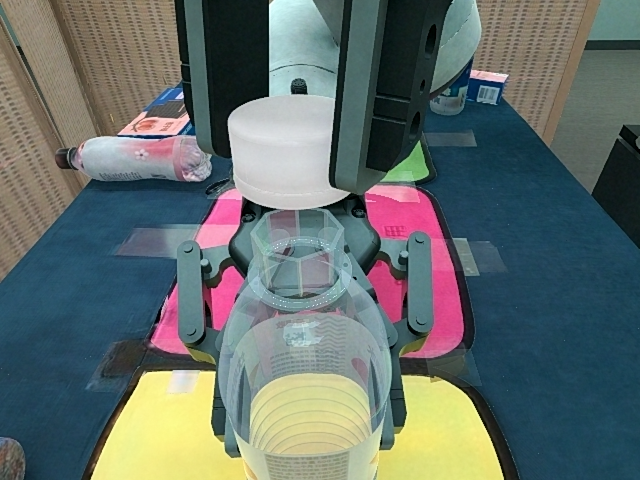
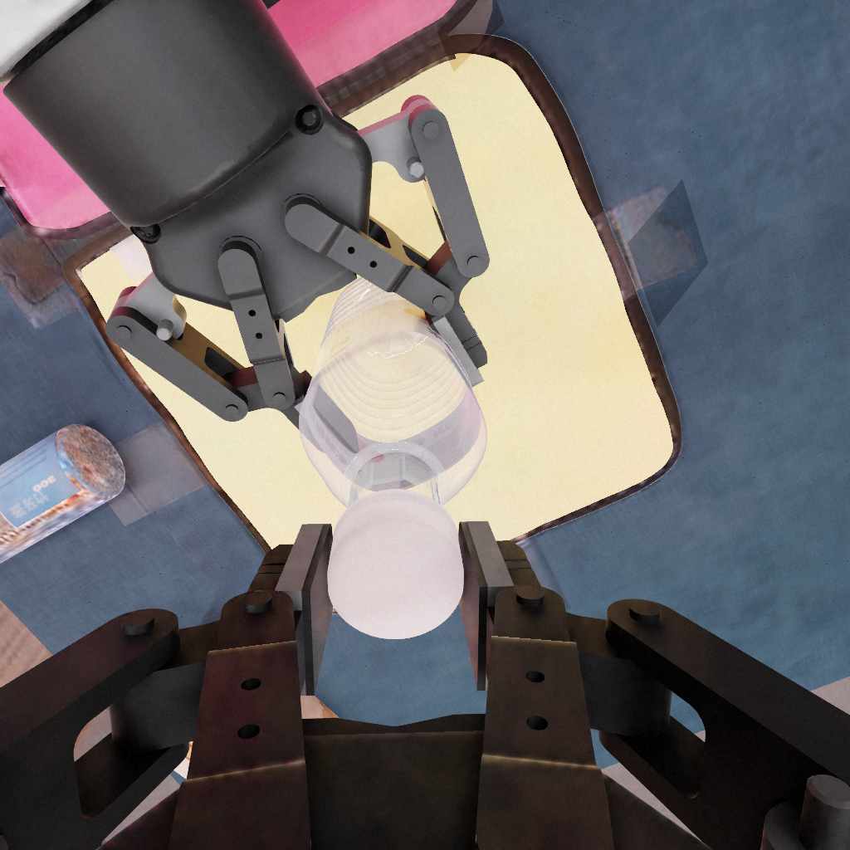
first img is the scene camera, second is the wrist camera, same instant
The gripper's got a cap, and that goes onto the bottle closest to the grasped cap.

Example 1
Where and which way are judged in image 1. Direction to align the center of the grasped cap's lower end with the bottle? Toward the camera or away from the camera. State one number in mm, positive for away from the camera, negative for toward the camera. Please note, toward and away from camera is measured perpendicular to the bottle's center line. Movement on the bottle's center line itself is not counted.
-1.4
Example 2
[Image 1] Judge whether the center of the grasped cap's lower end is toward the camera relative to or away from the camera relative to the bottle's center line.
away
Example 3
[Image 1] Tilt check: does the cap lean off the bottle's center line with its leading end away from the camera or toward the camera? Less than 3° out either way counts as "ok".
ok
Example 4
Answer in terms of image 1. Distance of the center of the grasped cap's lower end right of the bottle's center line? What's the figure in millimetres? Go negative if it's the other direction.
0.7
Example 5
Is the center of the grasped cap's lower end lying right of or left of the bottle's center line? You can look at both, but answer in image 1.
right
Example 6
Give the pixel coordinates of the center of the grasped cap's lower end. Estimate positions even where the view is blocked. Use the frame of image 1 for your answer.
[296, 177]
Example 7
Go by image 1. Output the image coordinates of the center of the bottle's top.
[297, 230]
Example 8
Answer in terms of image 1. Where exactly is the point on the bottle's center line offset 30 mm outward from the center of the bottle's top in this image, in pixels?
[290, 130]
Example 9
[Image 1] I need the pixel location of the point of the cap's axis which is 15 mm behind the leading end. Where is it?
[294, 121]
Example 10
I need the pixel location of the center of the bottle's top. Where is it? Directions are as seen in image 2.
[396, 516]
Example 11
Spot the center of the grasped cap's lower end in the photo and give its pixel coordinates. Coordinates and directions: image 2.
[395, 545]
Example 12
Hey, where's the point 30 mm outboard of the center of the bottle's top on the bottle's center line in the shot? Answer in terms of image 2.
[396, 584]
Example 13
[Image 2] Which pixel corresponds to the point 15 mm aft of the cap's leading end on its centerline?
[395, 580]
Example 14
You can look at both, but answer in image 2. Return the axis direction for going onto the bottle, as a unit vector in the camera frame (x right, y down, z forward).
[-0.05, -0.40, 0.92]
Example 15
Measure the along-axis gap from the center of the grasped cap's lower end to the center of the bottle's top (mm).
16.3 mm
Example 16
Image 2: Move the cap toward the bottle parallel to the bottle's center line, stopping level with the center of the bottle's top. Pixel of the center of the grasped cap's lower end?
[395, 511]
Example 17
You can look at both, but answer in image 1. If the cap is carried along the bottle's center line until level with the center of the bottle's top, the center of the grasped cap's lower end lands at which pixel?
[299, 227]
